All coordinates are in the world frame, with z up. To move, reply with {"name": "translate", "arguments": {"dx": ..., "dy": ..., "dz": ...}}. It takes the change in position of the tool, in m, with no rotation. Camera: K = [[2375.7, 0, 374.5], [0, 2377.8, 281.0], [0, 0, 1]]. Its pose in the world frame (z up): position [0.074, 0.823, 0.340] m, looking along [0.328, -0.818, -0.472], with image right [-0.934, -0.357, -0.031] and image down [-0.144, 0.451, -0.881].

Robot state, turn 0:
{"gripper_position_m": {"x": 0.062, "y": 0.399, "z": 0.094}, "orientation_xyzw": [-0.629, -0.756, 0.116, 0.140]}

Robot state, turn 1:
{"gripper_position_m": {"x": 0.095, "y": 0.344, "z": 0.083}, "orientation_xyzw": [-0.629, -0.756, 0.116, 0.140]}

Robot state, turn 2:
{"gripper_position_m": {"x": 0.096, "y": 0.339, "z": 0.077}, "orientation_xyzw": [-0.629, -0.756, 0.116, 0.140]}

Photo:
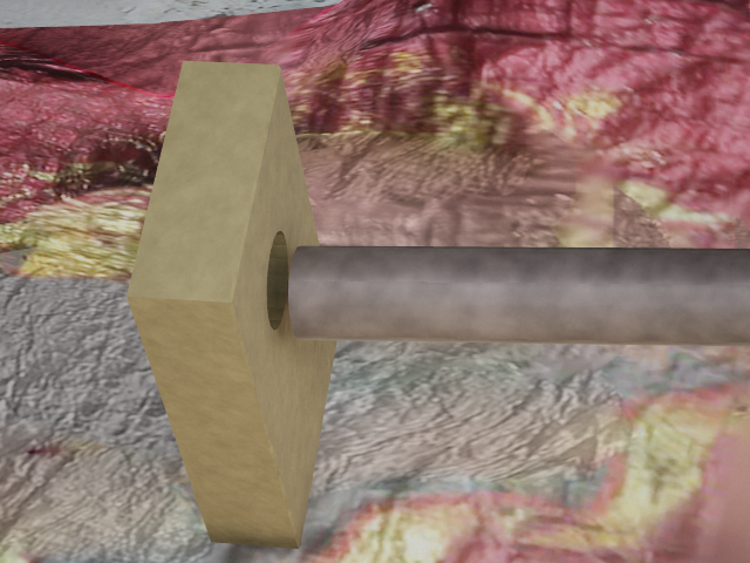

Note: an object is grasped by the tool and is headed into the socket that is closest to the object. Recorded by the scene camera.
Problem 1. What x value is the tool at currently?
0.096 m

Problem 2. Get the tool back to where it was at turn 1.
{"name": "translate", "arguments": {"dx": -0.001, "dy": 0.005, "dz": 0.006}}
